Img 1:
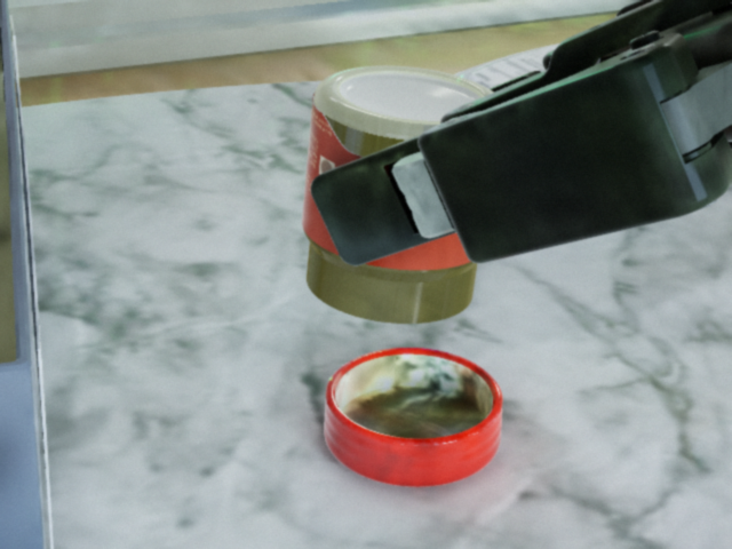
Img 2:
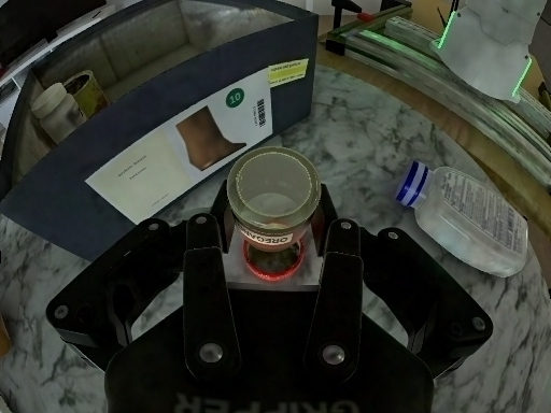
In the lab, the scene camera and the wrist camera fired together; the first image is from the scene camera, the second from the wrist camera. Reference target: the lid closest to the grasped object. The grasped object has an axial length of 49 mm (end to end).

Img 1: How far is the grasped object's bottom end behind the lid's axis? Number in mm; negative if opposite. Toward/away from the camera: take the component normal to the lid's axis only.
3.3
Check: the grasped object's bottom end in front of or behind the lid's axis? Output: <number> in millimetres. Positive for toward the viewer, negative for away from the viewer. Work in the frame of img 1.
-3.3
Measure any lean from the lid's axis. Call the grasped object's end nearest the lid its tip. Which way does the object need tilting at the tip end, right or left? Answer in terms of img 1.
Right
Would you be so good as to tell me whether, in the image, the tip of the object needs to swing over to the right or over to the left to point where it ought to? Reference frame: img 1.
It needs to swing 4° over to the right.
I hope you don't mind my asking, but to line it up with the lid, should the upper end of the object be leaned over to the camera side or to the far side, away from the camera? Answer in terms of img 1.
Camera side
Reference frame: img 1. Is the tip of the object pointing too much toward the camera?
Yes
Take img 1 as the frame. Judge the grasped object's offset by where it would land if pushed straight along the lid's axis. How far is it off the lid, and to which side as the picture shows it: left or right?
7.1 mm to the left
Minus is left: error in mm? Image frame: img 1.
-7.1 mm
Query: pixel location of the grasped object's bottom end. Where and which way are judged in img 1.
[389, 285]
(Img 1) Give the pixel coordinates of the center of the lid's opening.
[414, 392]
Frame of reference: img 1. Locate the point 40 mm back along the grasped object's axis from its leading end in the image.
[408, 128]
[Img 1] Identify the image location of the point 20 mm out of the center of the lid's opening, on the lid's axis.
[417, 321]
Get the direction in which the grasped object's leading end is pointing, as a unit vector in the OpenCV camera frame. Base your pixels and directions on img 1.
[-0.10, 0.90, 0.43]
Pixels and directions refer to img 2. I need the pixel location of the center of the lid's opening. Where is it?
[273, 247]
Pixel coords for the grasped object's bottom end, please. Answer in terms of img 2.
[271, 221]
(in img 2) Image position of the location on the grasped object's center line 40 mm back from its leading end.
[273, 190]
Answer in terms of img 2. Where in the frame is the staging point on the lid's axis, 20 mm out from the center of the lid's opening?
[271, 237]
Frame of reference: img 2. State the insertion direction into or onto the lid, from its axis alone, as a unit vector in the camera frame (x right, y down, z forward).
[0.04, 0.47, 0.88]
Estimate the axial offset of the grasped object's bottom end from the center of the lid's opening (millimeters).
28.0 mm
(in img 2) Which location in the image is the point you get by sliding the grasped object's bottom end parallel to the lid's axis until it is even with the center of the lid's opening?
[273, 237]
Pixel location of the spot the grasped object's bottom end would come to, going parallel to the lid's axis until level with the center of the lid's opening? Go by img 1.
[386, 383]
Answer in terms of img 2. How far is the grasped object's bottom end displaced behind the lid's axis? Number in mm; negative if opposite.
7.7
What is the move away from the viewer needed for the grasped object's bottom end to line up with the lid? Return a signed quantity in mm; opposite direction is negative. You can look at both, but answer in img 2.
-7.7
